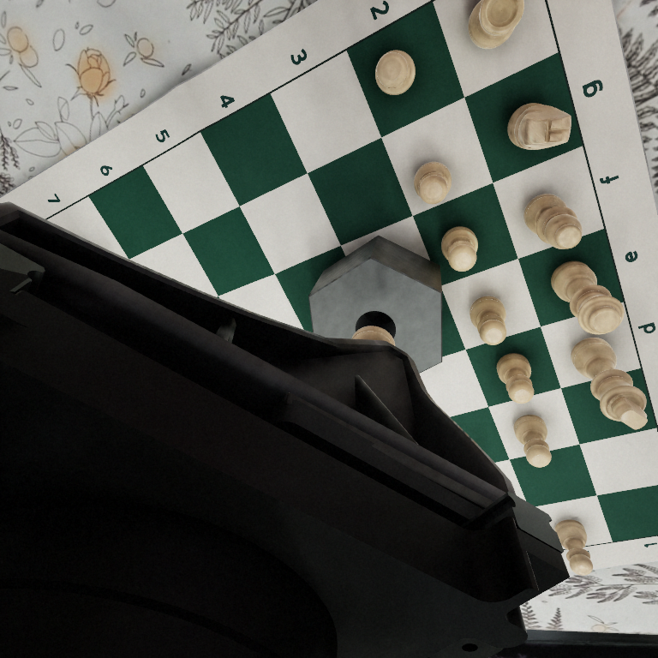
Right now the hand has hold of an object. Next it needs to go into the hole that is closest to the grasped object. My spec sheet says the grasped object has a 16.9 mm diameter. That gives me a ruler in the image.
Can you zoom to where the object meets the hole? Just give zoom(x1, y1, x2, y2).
zoom(290, 230, 440, 380)
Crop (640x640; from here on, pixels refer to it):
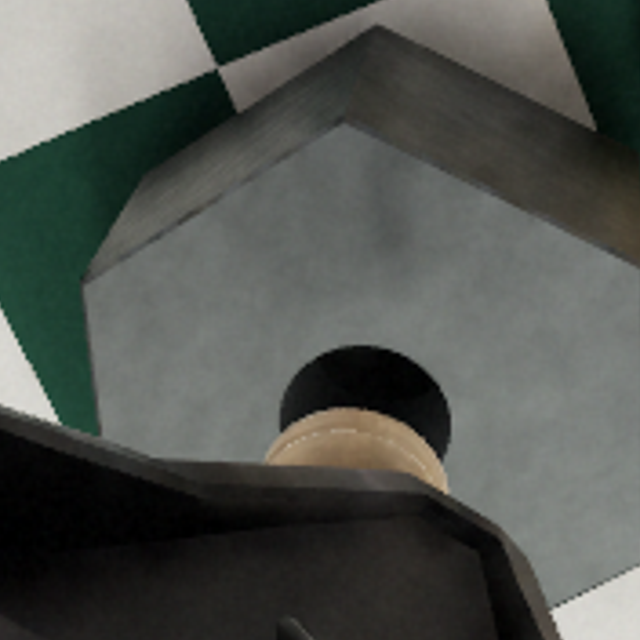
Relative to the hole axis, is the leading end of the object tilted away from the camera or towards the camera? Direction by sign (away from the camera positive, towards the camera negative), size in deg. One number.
-1
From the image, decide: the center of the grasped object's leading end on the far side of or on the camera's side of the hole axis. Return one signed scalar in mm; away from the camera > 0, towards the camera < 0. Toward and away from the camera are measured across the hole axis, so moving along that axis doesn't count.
-7.6
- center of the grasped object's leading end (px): (352, 492)
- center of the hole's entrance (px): (364, 424)
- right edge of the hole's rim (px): (449, 443)
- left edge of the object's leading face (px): (260, 471)
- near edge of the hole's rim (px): (381, 347)
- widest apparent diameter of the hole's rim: 173 px
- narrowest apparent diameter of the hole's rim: 154 px
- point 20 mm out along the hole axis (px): (344, 514)
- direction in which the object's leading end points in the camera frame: [0.19, -0.44, 0.88]
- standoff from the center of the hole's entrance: 29.7 mm
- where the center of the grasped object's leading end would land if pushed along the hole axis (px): (382, 359)
